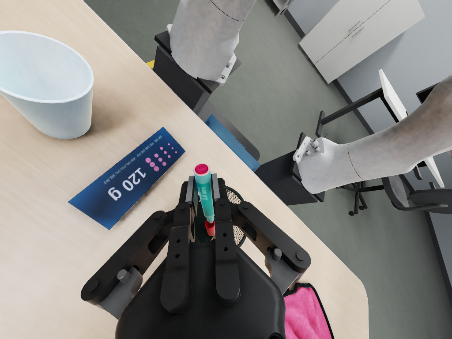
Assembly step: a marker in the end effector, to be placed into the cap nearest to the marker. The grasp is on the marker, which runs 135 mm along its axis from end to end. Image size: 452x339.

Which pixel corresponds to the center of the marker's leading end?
(211, 222)
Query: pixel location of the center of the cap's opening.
(209, 223)
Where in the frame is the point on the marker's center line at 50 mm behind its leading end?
(208, 208)
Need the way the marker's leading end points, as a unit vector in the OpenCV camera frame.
[0.00, 0.64, 0.77]
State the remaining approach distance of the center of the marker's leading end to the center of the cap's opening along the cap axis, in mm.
Hard to tell at this size: probably 0 to 16 mm. A closer look would help.
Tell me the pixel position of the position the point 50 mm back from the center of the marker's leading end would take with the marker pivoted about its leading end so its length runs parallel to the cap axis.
(209, 208)
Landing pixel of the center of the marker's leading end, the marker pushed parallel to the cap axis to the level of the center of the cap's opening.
(211, 224)
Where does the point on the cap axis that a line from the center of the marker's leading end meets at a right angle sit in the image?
(209, 221)
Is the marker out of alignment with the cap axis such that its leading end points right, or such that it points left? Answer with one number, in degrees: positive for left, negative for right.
-1
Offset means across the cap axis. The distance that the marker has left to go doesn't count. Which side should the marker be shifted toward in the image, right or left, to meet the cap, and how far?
Left, 2.6 mm
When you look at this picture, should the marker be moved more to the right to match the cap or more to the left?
left
